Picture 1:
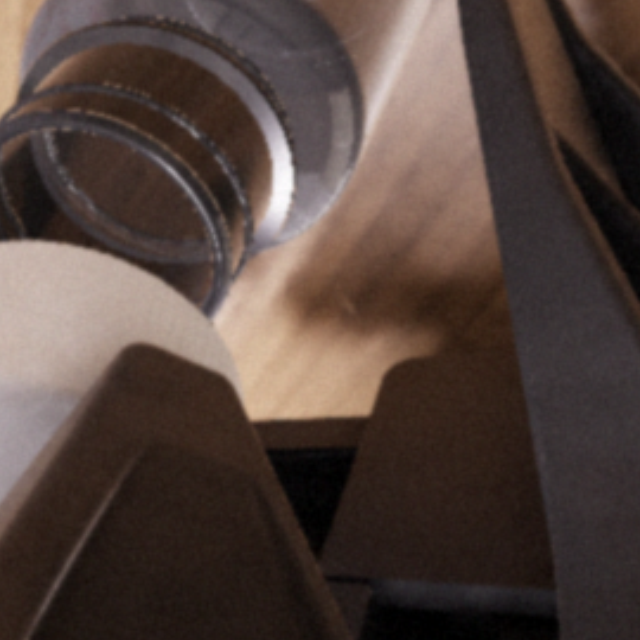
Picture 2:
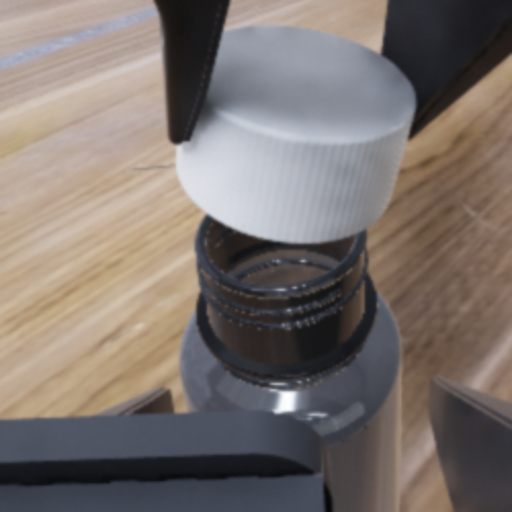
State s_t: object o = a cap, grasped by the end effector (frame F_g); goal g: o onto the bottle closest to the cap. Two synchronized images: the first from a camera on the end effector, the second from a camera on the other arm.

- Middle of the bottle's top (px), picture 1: (86,242)
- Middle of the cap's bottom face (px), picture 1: (58,385)
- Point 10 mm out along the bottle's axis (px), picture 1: (47,296)
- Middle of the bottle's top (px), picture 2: (280,228)
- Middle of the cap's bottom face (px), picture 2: (285,166)
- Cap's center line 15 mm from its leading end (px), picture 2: (299,91)
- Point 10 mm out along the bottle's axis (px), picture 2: (276,184)
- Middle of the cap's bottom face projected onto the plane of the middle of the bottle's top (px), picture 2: (291,248)
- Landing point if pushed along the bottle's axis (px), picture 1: (125,281)
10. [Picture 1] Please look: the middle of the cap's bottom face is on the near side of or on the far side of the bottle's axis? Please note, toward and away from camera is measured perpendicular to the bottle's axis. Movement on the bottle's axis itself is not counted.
Far side
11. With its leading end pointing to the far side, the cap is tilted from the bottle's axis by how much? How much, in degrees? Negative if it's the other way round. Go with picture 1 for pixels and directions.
8
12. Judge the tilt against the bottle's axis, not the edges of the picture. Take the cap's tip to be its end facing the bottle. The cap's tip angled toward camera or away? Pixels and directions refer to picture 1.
away
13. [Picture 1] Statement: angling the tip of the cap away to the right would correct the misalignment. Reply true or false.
true
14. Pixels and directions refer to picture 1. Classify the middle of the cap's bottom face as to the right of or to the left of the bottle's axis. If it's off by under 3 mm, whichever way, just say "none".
Right
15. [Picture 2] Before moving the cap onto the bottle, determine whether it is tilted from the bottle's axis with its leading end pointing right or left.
Left
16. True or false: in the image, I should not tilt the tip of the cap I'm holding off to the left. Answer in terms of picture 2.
True
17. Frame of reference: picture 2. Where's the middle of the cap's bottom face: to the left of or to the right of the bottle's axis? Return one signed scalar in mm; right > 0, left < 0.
2
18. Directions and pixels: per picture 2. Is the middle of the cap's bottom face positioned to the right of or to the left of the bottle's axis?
Right
